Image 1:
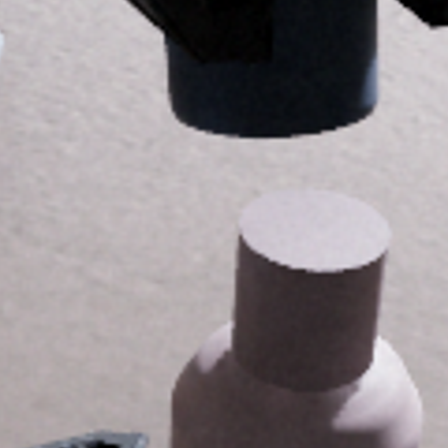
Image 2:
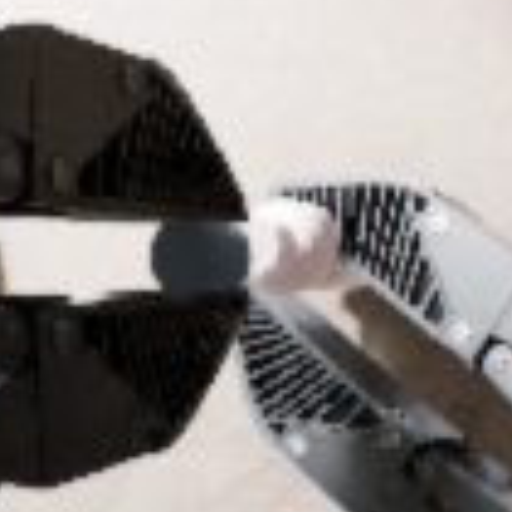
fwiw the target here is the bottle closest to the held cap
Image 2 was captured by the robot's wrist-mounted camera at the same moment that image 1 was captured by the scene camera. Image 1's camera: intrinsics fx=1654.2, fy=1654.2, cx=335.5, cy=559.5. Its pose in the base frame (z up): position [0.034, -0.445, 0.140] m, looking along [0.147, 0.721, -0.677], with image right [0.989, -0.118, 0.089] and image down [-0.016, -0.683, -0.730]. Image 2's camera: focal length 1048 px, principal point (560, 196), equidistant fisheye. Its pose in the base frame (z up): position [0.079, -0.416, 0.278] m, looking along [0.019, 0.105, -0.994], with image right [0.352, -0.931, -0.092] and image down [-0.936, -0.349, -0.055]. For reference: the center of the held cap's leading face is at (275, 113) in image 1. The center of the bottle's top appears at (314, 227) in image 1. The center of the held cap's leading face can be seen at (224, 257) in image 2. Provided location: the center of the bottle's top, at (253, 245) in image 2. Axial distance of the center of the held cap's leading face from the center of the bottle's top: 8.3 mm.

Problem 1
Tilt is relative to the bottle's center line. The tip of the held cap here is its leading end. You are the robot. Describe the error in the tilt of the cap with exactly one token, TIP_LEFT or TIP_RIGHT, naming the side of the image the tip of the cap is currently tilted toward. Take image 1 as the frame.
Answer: TIP_RIGHT

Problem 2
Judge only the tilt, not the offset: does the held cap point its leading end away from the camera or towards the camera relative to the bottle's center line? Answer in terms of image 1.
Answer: towards

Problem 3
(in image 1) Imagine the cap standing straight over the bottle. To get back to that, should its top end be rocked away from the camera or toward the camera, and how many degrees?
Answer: Toward the camera, 13 degrees.

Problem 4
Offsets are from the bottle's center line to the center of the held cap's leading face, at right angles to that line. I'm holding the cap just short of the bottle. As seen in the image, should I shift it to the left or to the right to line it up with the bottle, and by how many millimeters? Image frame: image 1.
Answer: To the right, 3.6 mm

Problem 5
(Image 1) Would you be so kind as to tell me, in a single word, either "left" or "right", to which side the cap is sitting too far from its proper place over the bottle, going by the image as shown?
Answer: left
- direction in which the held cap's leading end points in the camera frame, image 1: [0.03, 0.86, 0.50]
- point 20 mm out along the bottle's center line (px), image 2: (214, 244)
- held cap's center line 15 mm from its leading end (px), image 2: (176, 256)
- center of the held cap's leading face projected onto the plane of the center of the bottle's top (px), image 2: (239, 257)
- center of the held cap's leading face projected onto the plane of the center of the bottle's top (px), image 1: (268, 212)
